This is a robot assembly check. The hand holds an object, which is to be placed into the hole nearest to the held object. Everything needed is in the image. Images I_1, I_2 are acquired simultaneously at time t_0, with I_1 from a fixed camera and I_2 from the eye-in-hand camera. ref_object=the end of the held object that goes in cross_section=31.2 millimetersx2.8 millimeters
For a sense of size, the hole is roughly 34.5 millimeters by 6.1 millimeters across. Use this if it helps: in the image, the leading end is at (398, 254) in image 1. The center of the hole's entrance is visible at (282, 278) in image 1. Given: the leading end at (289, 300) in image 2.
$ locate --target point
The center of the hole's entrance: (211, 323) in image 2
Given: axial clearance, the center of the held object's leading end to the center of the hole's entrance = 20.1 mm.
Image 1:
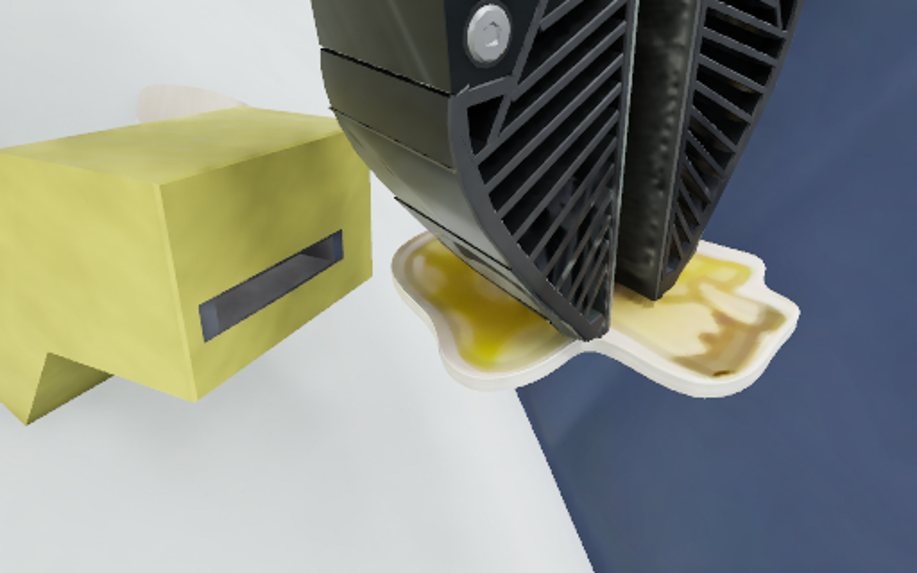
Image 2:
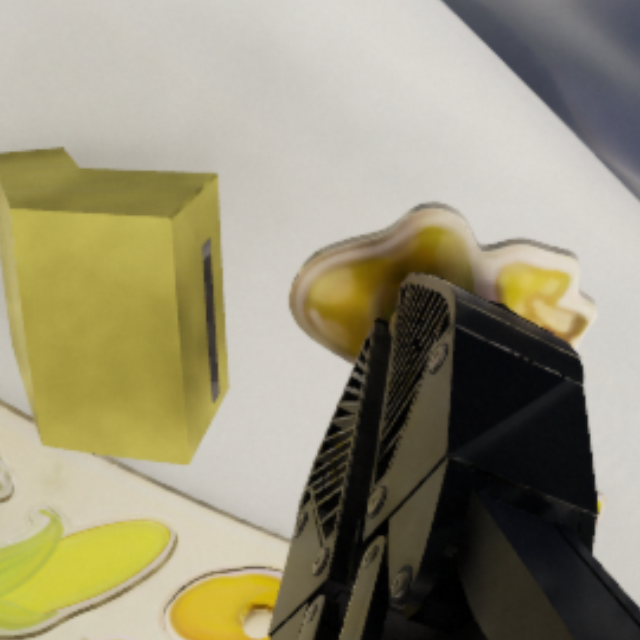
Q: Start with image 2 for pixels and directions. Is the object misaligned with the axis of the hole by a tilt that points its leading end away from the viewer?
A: Yes
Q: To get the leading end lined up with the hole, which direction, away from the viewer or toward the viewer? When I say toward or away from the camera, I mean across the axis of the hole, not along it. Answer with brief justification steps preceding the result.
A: Image 2: leading end at (289, 300), hole at (211, 323)
Image 1: leading end at (398, 254), hole at (282, 278)
Let g be the gap along the axis, d the offset away from image 2's camera, and s the offset downward in image 2
s ≈ -6.5 mm
In image 2 it looks 17.1 mm out along the axis: 0.97 g + 0.26 d = 17.1
In image 1 it looks -9.6 mm across the axis (down is positive): 0.99 d + 0.12 s = -9.6
Solving: g = 20.0 mm, d = -8.9 mm
Final answer: Away
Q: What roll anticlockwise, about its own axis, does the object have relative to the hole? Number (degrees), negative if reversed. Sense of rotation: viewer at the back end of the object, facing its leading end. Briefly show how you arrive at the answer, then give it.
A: Across its leading end, its midline runs from (287, 278) to (291, 321)
Matched to the hole, that would run from (288, 276) to (290, 323)
So it's rolled about 12° anticlockwise
Final answer: 12
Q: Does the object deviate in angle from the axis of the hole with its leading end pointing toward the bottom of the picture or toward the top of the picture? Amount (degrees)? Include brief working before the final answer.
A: Leading end at (289, 300)
50 mm back along its center line: (516, 307)
If it were straight, that would be at (515, 305)
The difference has a component of 1.9 px toward the bottom of the picture
At about 4.55 px/mm, that's 1.9 / 4.55 = 0.4 mm
Its back end leans asin(0.4 / 50) = 0° that way
Final answer: 0 deg
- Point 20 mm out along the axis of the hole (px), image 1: (373, 300)
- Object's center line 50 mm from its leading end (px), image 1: (673, 298)
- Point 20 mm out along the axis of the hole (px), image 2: (294, 328)
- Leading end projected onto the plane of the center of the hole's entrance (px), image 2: (202, 295)
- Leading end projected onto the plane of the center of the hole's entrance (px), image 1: (310, 236)
